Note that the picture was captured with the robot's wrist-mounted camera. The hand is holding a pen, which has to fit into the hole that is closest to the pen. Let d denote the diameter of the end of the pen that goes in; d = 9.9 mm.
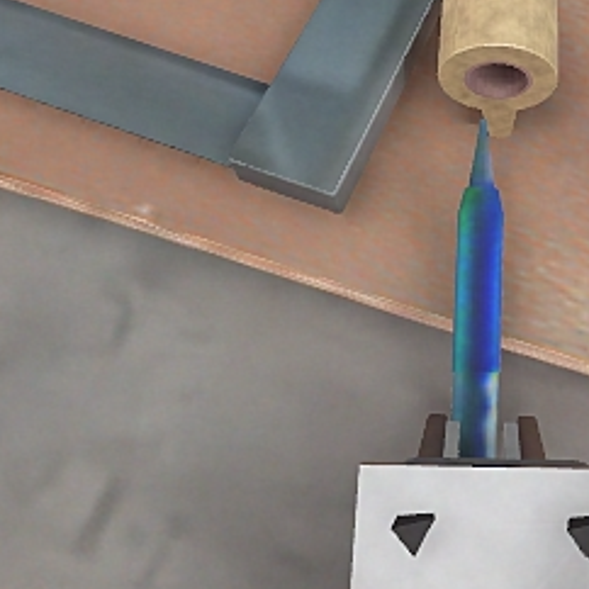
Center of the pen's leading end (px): (483, 119)
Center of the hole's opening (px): (498, 80)
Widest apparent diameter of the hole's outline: 60 px
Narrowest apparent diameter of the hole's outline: 33 px
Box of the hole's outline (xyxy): [468, 63, 527, 96]
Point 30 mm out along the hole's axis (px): (494, 185)
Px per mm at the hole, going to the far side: 2.1
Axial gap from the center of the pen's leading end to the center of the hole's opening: 0.010 m
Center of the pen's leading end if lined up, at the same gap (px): (497, 114)
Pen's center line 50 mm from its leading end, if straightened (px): (476, 309)
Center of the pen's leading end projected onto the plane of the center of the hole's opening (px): (484, 86)
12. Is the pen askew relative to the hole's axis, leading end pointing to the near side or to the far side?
Near side
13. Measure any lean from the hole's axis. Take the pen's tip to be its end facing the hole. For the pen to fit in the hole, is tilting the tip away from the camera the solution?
Yes
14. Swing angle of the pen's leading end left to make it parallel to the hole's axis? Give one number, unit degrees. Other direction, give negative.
0
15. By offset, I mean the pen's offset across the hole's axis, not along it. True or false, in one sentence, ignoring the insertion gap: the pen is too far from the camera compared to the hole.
True, it is too far from the camera.
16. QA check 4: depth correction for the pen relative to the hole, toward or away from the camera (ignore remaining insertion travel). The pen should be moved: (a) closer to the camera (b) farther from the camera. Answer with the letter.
a
